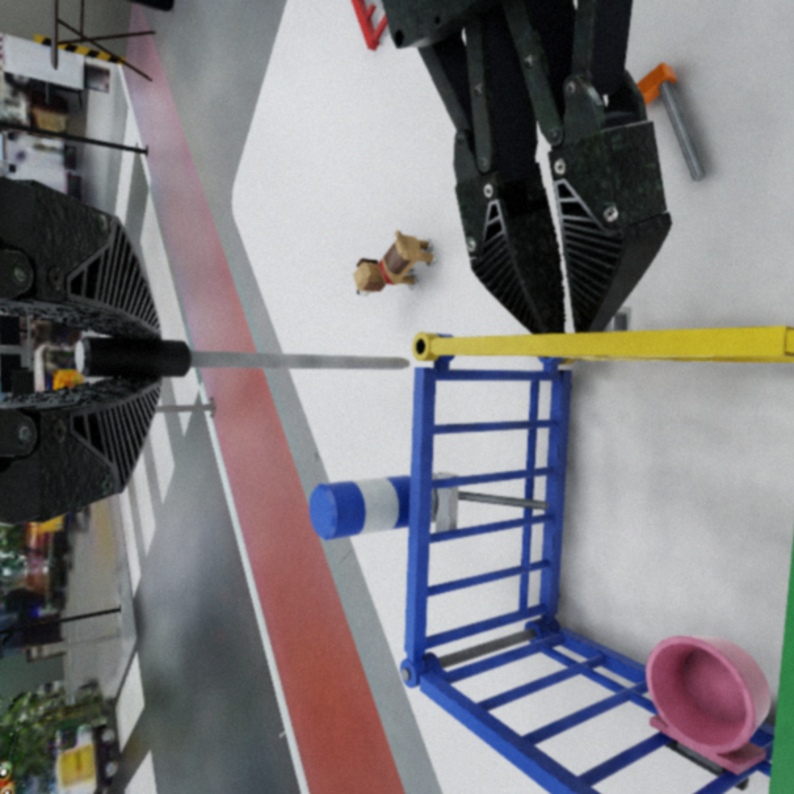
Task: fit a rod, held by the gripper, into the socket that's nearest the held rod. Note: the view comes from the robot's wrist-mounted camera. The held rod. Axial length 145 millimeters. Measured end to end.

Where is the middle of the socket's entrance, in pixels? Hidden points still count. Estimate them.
(420,346)
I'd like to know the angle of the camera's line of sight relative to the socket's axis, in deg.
52.8°
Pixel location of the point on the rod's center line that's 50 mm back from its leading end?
(322,361)
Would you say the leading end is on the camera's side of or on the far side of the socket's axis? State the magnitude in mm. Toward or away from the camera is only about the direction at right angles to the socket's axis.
camera's side, 1.7 mm
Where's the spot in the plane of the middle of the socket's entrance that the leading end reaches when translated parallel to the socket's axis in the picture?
(421,364)
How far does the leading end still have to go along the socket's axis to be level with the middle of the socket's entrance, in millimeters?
8.5 mm
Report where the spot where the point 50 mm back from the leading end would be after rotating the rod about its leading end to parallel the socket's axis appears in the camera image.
(313,361)
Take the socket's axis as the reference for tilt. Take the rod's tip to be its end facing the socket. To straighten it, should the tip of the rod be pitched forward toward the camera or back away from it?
The tip should be pitched forward toward the camera.
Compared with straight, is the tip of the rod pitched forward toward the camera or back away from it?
The tip is pitched back away from the camera.
